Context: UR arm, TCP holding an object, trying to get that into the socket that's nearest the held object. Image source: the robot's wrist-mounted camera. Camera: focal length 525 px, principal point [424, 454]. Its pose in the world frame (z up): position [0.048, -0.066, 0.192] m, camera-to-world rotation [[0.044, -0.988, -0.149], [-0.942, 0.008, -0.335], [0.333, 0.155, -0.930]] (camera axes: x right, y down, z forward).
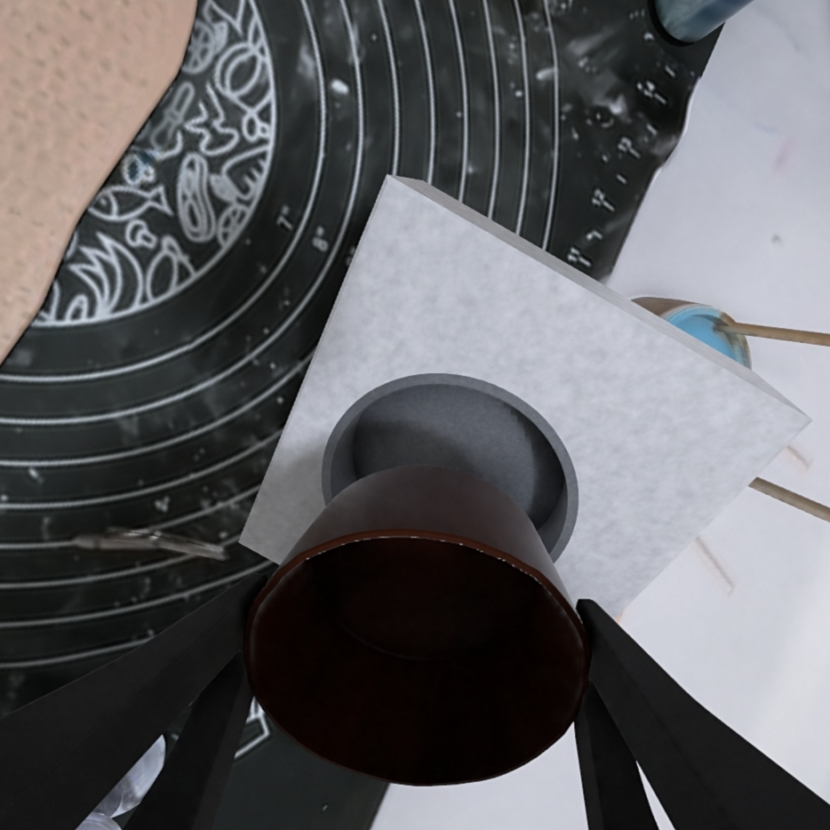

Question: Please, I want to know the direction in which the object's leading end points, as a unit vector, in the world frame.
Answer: [0.29, -0.37, -0.88]

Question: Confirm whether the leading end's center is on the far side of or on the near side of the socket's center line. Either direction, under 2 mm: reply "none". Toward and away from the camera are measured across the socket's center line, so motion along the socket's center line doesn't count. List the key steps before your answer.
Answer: Leading end at [425, 567], socket at [443, 498]
Gap along the axis ≈ 16.2 mm
Pushed straight in, it lands at [437, 530]
Its miss has a component of 31.4 px to the far side
Scale that way ≈ 3.21 px/mm
Offset = 31.4 / 3.21 = 9.8 mm
Final answer: far side

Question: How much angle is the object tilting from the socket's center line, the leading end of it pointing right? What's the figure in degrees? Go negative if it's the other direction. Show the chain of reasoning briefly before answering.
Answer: Leading end at [425, 567]
30 mm back along its center line: [414, 668]
If it were straight, that would be at [392, 665]
The difference has a component of 21.8 px right
At about 5.38 px/mm, that's 21.8 / 5.38 = 4.1 mm
Its tail end leans asin(4.1 / 30) = 8° that way, so its leading end points left
Final answer: -8

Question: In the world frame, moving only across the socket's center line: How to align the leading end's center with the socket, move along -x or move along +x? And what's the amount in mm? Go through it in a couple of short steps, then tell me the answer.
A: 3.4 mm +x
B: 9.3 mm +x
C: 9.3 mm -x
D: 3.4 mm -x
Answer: Move right ≈ -1.1 mm, along [-0.27, -0.86, 0.43]
Move to the far side ≈ -9.8 mm, along [-0.92, 0.09, -0.39]
x: -1.1 × -0.27 + -9.8 × -0.92 = 9.3 mm
Final answer: B

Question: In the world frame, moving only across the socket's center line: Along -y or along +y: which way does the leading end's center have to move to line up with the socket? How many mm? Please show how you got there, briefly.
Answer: Move right ≈ -1.1 mm, along [-0.27, -0.86, 0.43]
Move to the far side ≈ -9.8 mm, along [-0.92, 0.09, -0.39]
y: -1.1 × -0.86 + -9.8 × 0.09 = 0.1 mm
Final answer: +y, 0.1 mm

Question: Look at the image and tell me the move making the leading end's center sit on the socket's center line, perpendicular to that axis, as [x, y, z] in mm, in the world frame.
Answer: [9.3, 0.1, 3.3]

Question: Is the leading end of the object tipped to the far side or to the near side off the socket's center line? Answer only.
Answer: far side

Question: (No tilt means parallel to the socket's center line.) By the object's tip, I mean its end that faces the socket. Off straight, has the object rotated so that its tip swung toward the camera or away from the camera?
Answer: Away from the camera
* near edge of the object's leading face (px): [459, 467]
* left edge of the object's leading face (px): [311, 537]
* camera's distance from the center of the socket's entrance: 13.5 cm
